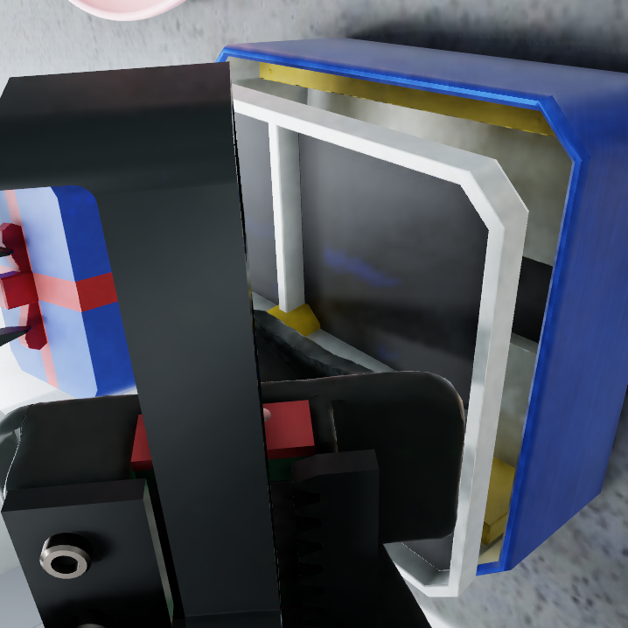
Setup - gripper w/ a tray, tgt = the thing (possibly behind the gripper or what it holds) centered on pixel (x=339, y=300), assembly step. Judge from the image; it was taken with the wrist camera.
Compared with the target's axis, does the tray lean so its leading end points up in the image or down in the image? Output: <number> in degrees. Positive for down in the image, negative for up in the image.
-8

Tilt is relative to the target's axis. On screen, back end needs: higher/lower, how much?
Higher, 8°

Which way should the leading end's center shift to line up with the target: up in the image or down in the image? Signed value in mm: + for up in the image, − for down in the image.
2

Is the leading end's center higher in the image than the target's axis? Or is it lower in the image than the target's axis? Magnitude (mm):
lower, 2 mm
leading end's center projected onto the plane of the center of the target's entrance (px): x=343, y=305

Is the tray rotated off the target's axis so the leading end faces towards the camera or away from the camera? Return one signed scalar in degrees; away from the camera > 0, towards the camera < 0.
-3
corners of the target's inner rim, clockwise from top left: x=206, y=50, x=582, y=115, x=493, y=592, x=214, y=394
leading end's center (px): x=310, y=317
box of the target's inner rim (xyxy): [206, 50, 582, 592]
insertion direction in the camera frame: [0.75, -0.26, 0.61]
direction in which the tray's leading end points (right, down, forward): [0.72, -0.39, 0.57]
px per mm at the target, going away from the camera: 2.5

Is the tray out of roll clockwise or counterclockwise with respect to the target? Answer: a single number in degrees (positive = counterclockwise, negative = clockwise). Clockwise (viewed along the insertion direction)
-3
